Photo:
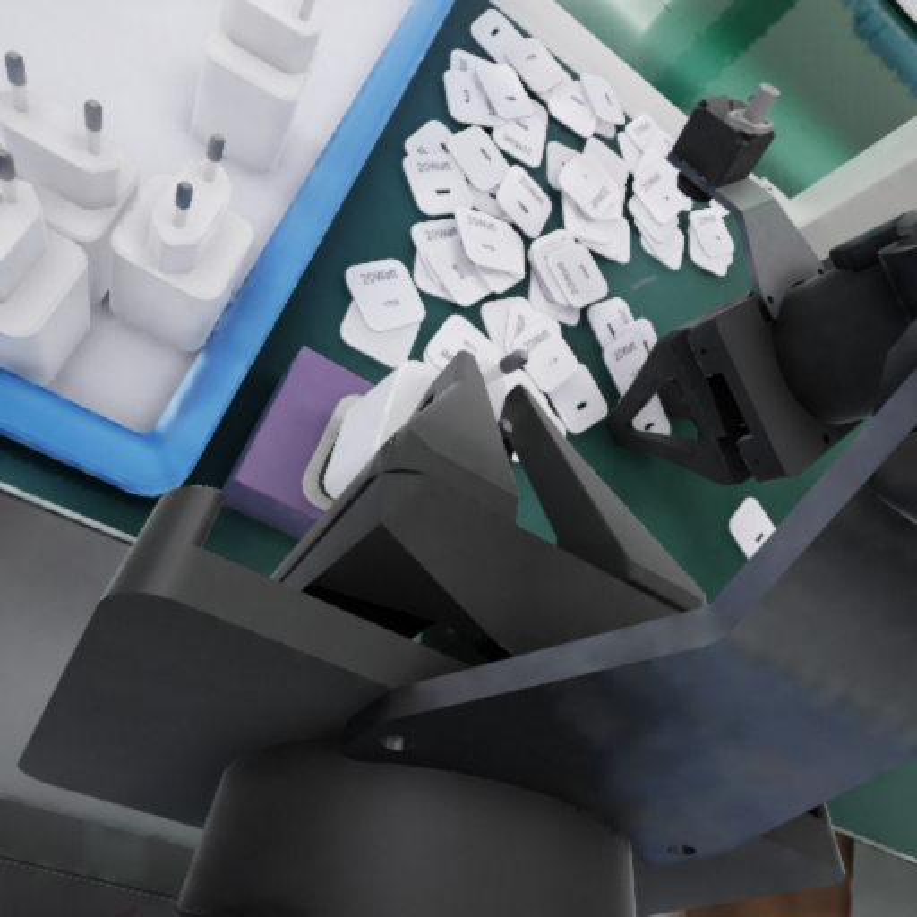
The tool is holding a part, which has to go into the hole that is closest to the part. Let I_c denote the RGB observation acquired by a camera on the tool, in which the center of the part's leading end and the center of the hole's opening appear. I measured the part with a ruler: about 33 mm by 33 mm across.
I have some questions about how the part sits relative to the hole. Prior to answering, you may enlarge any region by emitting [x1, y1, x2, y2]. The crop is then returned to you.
[220, 260, 610, 650]
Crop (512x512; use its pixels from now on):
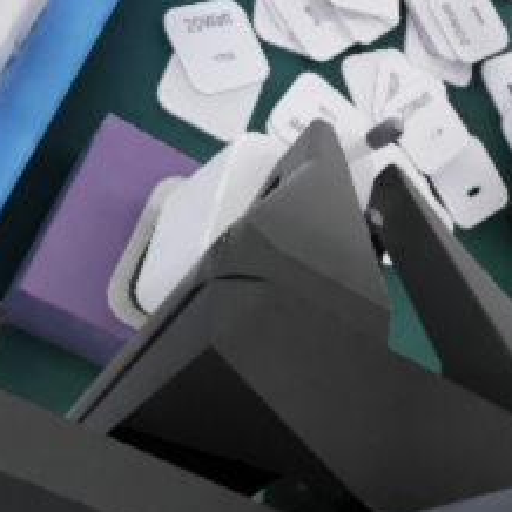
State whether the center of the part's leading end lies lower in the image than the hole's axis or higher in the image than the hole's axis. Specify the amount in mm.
lower, 3.3 mm
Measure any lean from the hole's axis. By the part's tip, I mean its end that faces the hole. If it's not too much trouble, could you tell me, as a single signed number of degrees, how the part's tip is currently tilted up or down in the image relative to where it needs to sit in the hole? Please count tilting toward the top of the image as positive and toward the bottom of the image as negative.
+2°
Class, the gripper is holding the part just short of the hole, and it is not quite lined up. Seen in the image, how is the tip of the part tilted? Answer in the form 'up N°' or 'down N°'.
up 2°
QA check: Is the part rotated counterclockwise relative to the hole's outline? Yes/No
Yes
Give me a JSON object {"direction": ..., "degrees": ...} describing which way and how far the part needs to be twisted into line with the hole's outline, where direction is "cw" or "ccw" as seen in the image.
{"direction": "cw", "degrees": 6}
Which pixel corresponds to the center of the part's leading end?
(211, 268)
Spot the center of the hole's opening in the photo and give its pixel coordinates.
(205, 273)
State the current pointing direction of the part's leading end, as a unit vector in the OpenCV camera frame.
[-0.47, 0.21, 0.86]
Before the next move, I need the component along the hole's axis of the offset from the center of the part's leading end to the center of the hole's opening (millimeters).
16.8 mm
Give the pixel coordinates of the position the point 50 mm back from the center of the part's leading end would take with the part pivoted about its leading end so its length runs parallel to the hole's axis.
(304, 210)
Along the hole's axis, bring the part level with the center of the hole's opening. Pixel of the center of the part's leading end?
(187, 283)
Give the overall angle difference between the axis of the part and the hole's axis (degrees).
2°
